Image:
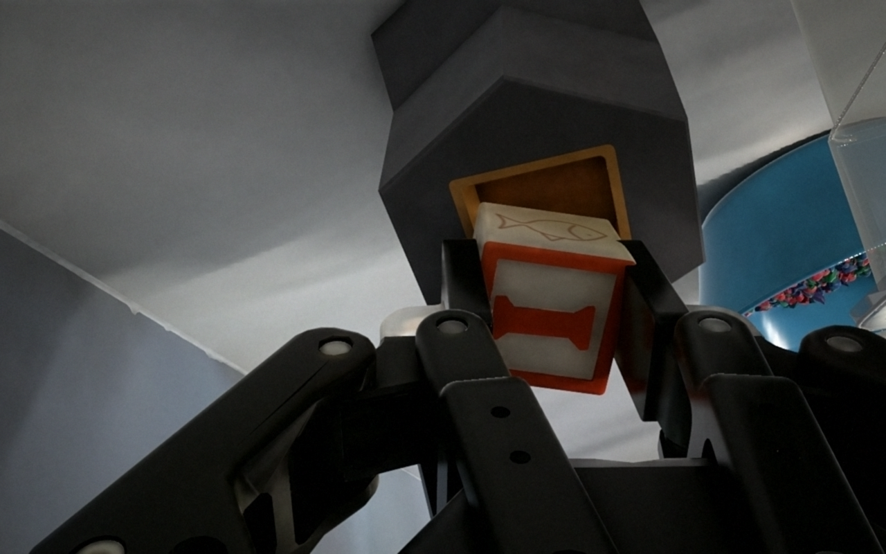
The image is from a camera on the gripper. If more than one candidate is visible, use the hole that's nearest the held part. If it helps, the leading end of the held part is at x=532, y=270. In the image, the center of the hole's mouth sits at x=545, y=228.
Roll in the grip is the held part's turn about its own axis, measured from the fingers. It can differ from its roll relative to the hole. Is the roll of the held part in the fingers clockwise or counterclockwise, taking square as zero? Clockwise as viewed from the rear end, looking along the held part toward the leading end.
Clockwise
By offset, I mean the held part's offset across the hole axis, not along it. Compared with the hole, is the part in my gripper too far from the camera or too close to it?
It's too far from the camera.
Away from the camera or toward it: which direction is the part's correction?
Toward the camera.
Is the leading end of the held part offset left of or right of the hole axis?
Left
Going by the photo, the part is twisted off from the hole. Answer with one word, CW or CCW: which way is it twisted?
CW
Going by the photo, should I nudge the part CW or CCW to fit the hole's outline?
Nudge it 25° CCW.
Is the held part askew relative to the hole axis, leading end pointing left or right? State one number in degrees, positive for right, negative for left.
-5
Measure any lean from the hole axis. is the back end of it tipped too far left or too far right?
right
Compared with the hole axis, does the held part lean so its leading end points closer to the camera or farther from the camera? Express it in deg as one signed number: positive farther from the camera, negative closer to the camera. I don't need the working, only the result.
20
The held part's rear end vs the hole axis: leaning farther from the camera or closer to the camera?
Closer
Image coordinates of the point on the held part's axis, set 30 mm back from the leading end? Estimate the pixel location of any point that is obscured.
x=546, y=319
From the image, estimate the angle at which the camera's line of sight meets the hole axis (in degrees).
37 degrees
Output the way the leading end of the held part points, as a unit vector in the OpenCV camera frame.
[0.01, -0.33, 0.94]
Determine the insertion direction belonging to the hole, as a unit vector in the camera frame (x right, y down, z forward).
[0.05, -0.64, 0.76]
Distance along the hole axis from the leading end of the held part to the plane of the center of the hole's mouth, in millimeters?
9.7 mm
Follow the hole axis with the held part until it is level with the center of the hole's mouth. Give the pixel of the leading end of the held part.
x=531, y=245
